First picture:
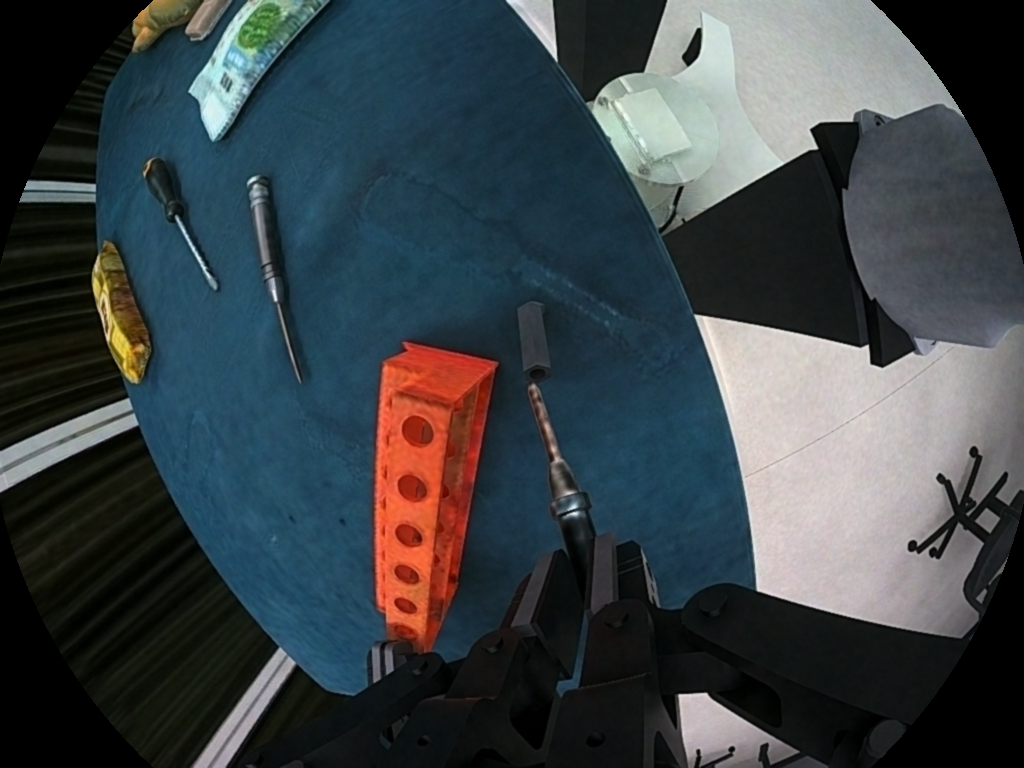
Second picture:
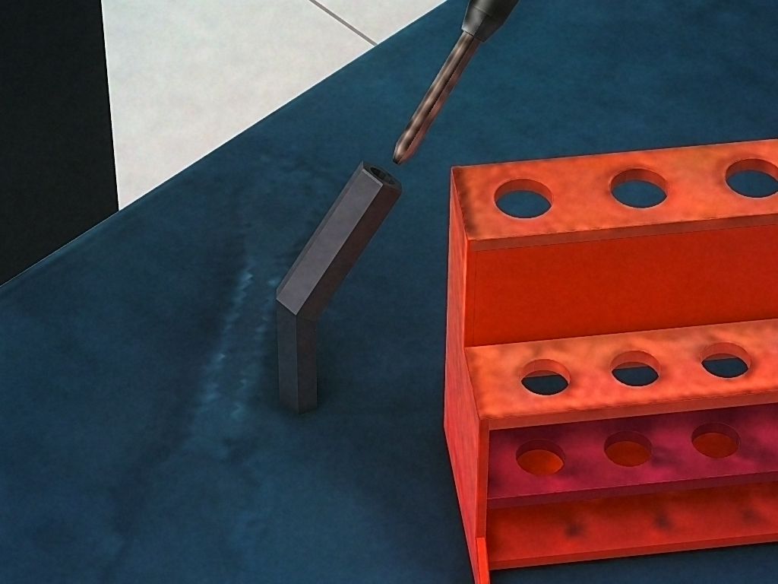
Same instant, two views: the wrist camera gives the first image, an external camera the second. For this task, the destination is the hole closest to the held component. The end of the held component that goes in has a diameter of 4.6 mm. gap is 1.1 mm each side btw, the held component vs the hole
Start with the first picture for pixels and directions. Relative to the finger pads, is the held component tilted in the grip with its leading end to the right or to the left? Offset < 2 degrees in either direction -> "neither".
neither

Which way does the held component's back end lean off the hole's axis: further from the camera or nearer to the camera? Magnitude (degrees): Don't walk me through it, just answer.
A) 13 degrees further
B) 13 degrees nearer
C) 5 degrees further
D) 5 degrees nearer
C

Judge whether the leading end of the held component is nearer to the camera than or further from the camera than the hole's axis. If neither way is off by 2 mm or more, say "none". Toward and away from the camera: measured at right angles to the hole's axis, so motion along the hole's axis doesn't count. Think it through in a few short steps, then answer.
The first picture: leading end at [531, 383], hole at [537, 374]
The second picture: leading end at [396, 163], hole at [382, 176]
Let g be the gap along the axis, d the offset away from the first picture's camera, and s the offset to the right in the first picture
s ≈ -3.0 mm
In the first picture it looks 3.1 mm out along the axis: 0.78 g + 0.63 d + 0.01 s = 3.1
In the second picture it looks 1.0 mm across the axis (right is positive): 0.75 d - 0.66 s = 1.0
Solving: g = 5.1 mm, d = -1.3 mm
Final answer: none

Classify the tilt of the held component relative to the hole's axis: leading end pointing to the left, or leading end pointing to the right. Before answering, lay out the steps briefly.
Leading end at [531, 383]
50 mm back along its center line: [570, 505]
If it were straight, that would be at [544, 507]
The difference has a component of 26.5 px to the right
At about 3.09 px/mm, that's 26.5 / 3.09 = 8.6 mm
Its back end leans asin(8.6 / 50) = 10° that way, so its leading end points to the left
Final answer: left
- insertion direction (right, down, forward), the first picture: [-0.05, -0.79, 0.61]
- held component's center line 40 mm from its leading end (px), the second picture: [486, 13]
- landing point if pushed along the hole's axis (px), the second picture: [384, 181]
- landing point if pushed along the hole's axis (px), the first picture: [530, 373]
